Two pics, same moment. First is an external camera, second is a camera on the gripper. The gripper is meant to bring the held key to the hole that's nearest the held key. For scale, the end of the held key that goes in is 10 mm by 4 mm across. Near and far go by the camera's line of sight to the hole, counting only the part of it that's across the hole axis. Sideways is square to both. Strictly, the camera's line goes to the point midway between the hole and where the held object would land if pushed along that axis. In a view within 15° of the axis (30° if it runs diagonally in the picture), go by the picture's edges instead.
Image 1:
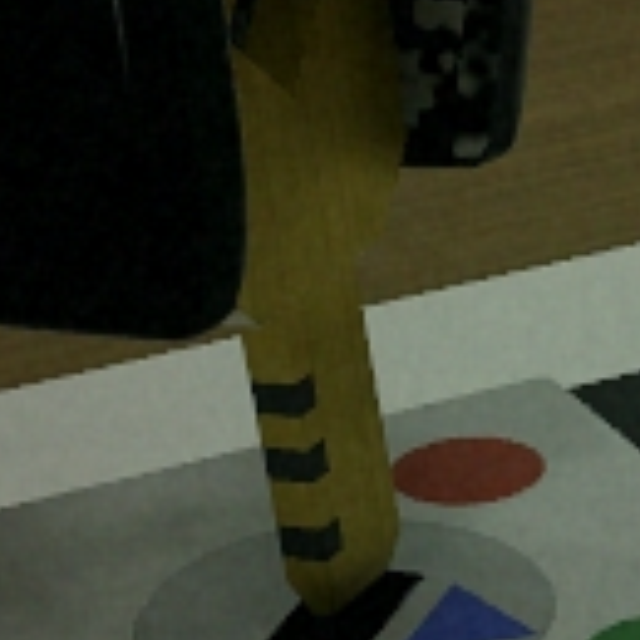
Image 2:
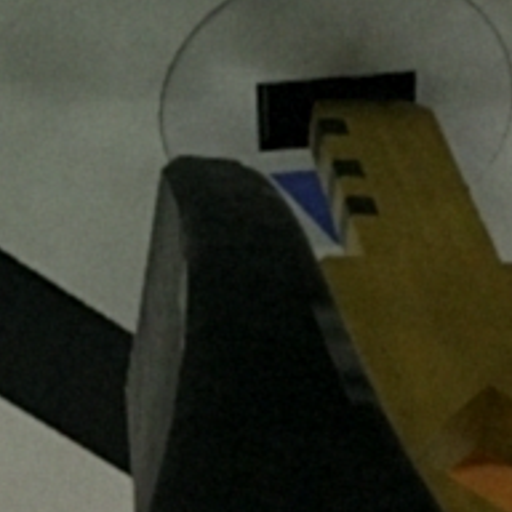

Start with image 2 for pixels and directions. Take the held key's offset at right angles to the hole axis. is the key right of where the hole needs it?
yes
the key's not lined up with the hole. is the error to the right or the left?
to the right
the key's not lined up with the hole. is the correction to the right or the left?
to the left
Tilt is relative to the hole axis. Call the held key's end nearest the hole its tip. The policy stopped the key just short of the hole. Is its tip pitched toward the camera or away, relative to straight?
Its tip is pitched away from the camera.
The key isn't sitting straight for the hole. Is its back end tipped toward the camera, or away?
Toward
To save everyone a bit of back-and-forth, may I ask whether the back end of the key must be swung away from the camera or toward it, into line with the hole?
Away
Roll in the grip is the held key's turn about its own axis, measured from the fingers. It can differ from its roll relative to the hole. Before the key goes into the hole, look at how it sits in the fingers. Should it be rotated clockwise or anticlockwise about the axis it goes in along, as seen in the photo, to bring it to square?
It should be rotated clockwise.
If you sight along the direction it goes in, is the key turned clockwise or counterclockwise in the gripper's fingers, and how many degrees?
Counterclockwise, 3 degrees
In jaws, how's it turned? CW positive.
-3°
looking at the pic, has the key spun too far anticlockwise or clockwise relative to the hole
clockwise
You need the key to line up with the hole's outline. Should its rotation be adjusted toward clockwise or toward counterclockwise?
It should be adjusted toward counterclockwise.
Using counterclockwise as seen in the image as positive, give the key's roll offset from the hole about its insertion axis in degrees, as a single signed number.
-8
